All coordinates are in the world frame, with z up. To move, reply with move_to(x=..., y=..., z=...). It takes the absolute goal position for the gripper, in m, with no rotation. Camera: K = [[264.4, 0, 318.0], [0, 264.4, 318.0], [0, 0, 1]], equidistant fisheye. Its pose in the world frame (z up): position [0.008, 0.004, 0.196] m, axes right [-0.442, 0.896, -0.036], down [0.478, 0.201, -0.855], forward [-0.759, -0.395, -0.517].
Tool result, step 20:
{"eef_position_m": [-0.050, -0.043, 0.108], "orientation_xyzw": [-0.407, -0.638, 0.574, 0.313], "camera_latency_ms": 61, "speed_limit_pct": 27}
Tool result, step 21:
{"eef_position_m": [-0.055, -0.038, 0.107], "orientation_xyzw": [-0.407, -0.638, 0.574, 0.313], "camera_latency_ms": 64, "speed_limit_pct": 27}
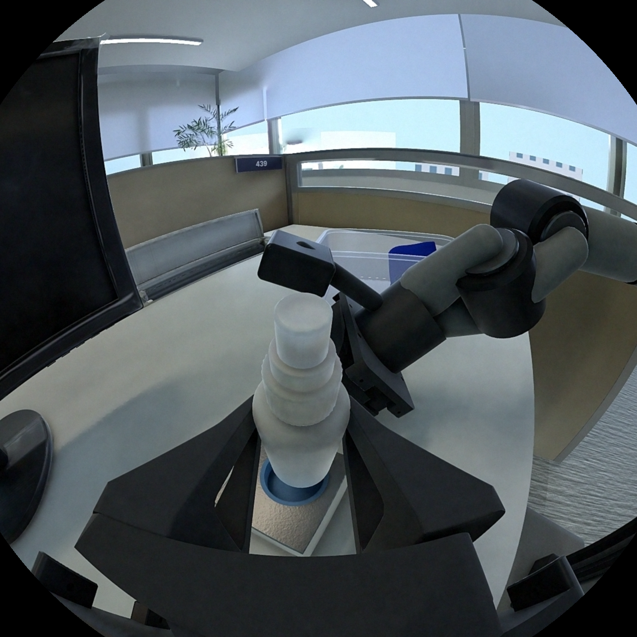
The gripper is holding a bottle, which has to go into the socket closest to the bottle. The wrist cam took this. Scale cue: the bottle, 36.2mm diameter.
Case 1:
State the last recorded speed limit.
27%
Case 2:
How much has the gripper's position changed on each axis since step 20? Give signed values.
[-0.005, 0.005, -0.001]
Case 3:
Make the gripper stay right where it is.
move_to(x=-0.055, y=-0.038, z=0.107)
